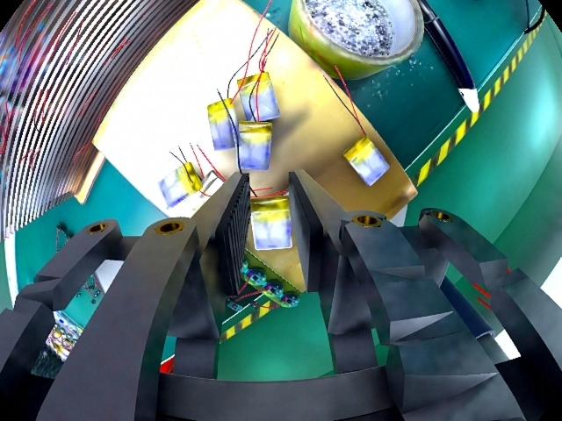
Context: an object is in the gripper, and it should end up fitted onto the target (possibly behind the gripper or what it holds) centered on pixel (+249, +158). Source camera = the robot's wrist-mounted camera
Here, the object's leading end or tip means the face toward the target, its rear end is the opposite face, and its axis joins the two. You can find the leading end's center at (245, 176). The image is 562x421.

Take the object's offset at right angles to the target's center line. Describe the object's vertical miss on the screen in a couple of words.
Too far down

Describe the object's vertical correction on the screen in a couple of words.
Move it up

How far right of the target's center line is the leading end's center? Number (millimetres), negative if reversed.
+1.3

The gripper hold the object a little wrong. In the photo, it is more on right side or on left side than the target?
Right side

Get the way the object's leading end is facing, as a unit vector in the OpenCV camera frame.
[-0.05, -0.42, 0.91]

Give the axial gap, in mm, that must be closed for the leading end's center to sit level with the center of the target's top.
Can't tell exactly when looking along the axis: roughly 25 to 40 mm. A side view would help.

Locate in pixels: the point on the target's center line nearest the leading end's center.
(242, 168)

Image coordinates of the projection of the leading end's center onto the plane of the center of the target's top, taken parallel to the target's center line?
(251, 164)
